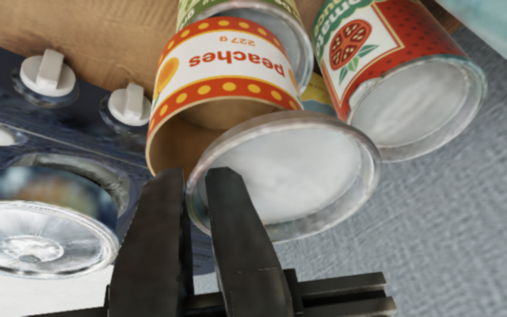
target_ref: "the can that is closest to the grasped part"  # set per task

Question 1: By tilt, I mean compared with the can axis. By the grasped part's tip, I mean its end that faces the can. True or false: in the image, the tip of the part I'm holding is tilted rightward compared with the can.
False
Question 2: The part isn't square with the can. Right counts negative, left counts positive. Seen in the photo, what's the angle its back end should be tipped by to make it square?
3.7°
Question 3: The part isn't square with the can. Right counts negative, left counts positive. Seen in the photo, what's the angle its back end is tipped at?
-3.7°
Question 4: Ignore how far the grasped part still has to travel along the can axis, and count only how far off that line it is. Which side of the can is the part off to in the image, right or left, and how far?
Right, 17 mm
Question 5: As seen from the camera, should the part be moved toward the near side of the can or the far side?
far
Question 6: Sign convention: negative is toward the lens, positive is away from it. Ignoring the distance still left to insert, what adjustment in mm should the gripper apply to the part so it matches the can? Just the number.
6
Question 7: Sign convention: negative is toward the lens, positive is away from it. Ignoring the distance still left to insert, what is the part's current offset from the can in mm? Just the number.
-6
